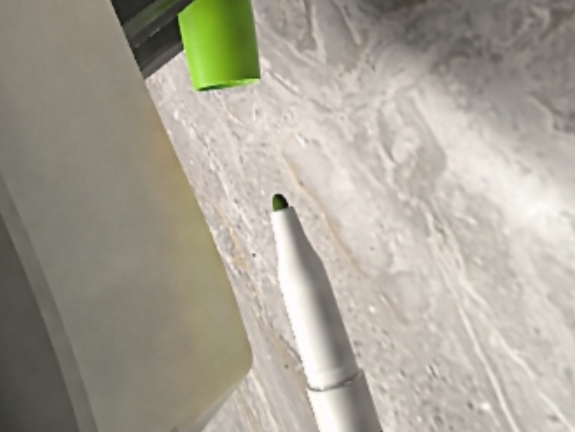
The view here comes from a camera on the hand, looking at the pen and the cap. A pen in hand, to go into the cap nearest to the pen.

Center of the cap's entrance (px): (227, 85)
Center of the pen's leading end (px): (276, 193)
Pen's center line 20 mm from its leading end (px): (312, 308)
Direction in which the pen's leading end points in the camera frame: [-0.30, -0.95, -0.08]
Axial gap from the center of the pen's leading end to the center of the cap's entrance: 18.5 mm
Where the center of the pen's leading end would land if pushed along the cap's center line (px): (257, 80)
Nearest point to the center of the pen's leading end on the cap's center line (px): (247, 198)
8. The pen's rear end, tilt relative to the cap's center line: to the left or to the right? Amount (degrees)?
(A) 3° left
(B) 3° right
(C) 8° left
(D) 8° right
D
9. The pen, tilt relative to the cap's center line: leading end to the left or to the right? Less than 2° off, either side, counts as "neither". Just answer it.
Left
